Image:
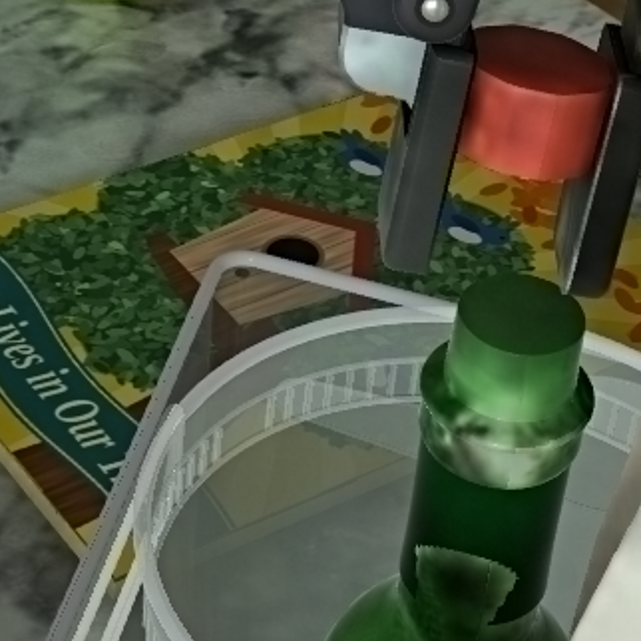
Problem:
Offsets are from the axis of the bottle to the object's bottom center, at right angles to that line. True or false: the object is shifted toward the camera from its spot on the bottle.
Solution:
False
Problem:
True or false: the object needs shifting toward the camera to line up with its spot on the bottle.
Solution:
True
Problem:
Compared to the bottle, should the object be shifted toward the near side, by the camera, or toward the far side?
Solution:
Toward the near side, 2 mm.
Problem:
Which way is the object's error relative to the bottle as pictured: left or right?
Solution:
Left
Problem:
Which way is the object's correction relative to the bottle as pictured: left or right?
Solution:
Right
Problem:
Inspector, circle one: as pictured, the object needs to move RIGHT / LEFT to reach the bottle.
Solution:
Right
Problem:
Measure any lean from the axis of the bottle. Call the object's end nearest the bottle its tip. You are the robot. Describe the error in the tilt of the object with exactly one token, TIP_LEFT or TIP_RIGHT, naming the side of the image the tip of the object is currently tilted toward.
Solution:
TIP_LEFT
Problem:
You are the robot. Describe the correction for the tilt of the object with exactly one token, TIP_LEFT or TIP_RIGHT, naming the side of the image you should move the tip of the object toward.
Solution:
TIP_RIGHT
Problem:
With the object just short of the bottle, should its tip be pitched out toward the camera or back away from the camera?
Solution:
Back away from the camera
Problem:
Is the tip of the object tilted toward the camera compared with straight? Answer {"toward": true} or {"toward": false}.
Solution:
{"toward": true}
